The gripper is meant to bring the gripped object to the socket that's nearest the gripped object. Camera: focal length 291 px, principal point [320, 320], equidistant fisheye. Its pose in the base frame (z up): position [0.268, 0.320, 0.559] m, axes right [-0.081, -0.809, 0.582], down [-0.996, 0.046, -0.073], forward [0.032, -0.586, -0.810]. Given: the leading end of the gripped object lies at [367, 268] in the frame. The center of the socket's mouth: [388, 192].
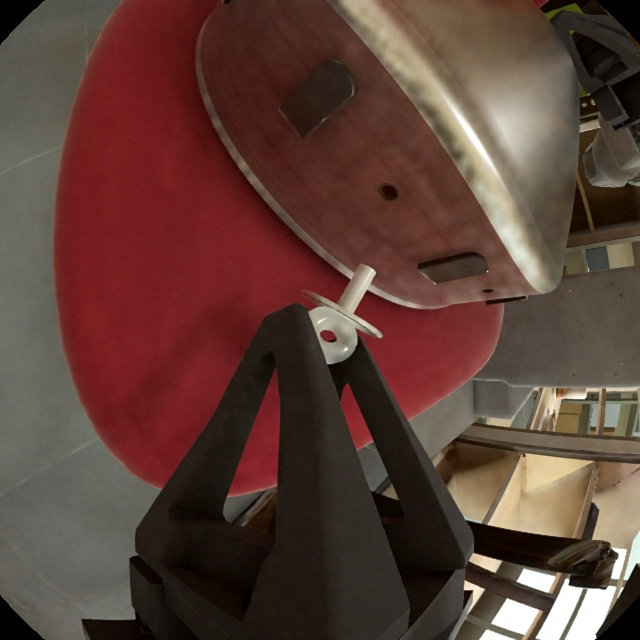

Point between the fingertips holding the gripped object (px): [315, 325]
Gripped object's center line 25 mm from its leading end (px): [326, 341]
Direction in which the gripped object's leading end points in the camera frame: [0.50, -0.87, 0.01]
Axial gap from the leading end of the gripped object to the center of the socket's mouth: 0.0330 m
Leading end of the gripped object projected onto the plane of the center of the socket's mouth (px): [398, 204]
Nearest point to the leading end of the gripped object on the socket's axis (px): [354, 255]

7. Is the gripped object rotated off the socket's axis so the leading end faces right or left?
Right

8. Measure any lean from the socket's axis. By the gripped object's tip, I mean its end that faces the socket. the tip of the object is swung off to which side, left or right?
right

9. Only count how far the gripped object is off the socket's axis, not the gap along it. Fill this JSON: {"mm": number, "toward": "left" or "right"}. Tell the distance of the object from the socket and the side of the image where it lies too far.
{"mm": 5.2, "toward": "right"}

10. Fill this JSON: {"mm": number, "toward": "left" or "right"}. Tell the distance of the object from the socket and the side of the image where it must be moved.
{"mm": 5.2, "toward": "left"}

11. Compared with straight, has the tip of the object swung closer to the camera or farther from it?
closer

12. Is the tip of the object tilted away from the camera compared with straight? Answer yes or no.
no

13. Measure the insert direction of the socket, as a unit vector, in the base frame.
[0.79, -0.62, 0.00]

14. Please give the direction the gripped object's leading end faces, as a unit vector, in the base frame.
[0.82, -0.45, 0.34]

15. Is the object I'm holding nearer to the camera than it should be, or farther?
It's farther than it should be.
